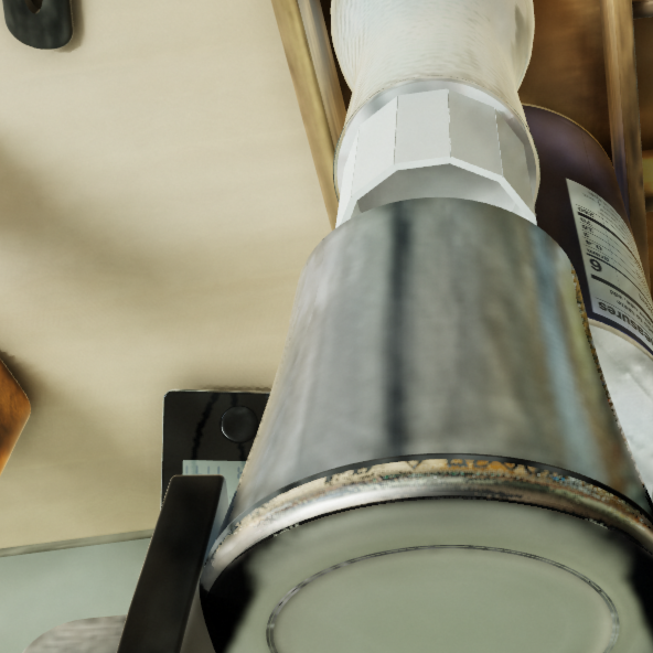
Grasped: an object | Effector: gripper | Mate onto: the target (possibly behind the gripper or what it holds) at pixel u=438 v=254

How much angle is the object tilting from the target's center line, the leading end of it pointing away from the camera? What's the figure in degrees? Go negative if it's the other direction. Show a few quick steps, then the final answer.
If it were straight, the object would be seen about 31° from end-on
It's seen about 45° from end-on
Its tail end leans 45 - 31 = 14° farther from the camera, so its leading end points closer to the camera
=> -14

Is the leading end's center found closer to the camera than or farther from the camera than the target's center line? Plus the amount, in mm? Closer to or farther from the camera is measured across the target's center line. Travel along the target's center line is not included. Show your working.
Leading end at [439, 308], target at [438, 254]
Gap along the axis ≈ 39.3 mm
Pushed straight on, it lands at [438, 203]
Its miss has a component of 50.6 px closer to the camera
Scale that way ≈ 4.56 px/mm
Offset = 50.6 / 4.56 = 11.1 mm
=> 11.1 mm closer

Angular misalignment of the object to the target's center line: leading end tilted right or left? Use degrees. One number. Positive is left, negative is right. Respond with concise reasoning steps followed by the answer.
Leading end at [439, 308]
50 mm back along its center line: [443, 563]
If it were straight, that would be at [442, 506]
The difference has a component of 0.1 px right
At about 7.39 px/mm, that's 0.1 / 7.39 = 0.0 mm
Its tail end leans asin(0.0 / 50) = 0° that way
=> 0
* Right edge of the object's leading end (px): [580, 307]
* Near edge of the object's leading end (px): [438, 195]
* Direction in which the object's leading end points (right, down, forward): [-0.06, -0.79, 0.61]
